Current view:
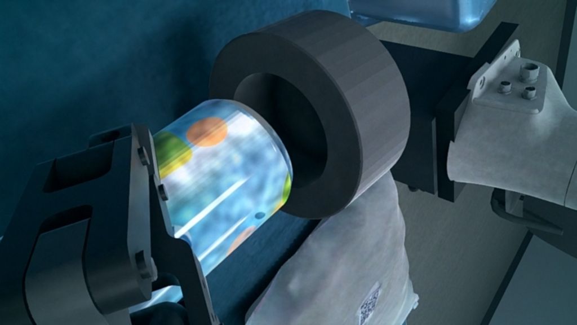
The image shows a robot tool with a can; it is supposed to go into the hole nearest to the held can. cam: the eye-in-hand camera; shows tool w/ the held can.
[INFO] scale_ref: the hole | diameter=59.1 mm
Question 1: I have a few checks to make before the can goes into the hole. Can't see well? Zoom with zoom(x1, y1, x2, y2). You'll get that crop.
zoom(90, 0, 410, 320)
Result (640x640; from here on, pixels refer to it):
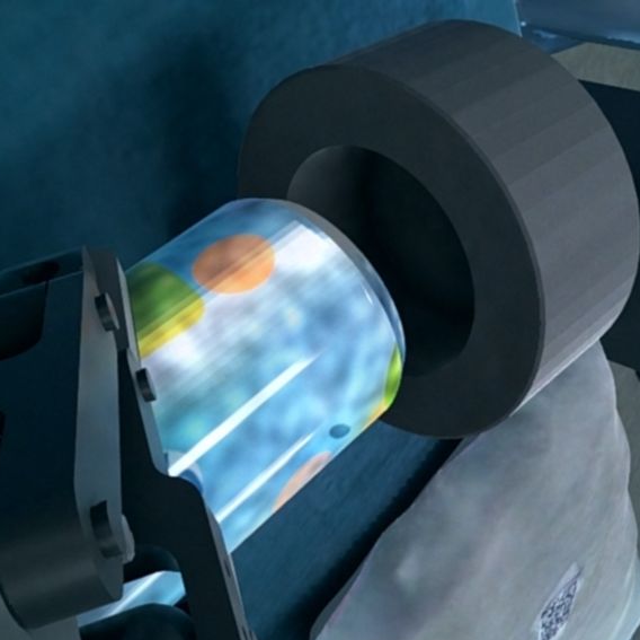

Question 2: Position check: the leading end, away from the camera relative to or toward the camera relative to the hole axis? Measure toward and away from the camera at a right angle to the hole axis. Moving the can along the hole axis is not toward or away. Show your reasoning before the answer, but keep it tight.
Leading end at x=321, y=295, hole at x=373, y=265
Gap along the axis ≈ 23.5 mm
Pushed straight in, it lands at x=391, y=253
Its miss has a component of 22.2 px toward the camera
Scale that way ≈ 2.8 px/mm
Offset = 22.2 / 2.8 = 7.9 mm
Final answer: Toward

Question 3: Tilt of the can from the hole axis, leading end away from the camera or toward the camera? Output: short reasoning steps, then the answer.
If it were straight, the can would be seen about 53° from end-on
It's seen about 61° from end-on
Its back end leans 61 - 53 = 8° away from the camera, so its leading end points toward the camera
Final answer: Toward
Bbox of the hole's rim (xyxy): [284, 145, 474, 376]
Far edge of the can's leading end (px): x=277, y=320
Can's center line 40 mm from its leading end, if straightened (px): x=176, y=383
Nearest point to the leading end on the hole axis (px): x=304, y=307
